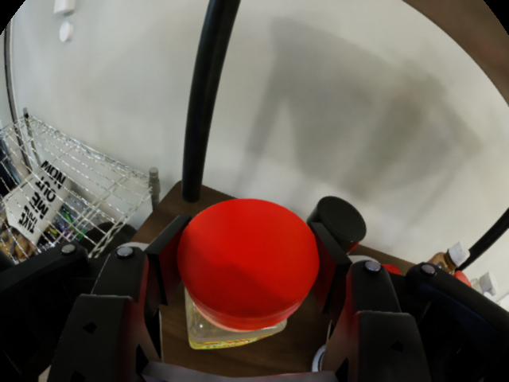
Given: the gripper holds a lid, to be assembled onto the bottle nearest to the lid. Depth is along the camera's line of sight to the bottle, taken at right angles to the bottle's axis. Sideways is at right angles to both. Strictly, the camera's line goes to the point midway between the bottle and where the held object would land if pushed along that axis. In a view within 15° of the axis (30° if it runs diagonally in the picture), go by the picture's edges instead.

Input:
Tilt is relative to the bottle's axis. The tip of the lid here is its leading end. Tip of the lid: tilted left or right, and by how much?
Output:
Right by 12°

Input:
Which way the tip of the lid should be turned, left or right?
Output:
It should be turned to the left.
